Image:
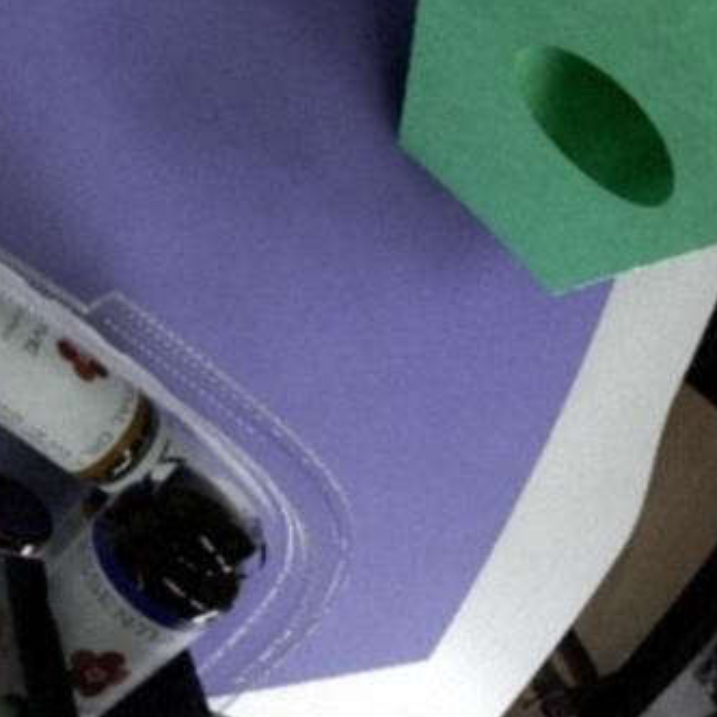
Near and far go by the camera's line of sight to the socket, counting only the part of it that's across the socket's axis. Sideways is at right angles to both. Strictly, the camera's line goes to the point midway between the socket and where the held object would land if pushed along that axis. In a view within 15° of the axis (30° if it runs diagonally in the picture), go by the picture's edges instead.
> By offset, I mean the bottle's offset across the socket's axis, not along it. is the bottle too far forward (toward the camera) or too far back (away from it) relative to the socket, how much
too far back, 5.8 mm

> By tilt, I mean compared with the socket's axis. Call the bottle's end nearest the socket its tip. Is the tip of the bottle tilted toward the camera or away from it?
toward

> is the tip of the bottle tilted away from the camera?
no

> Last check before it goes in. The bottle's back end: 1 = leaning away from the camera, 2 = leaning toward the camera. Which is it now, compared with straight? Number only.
1
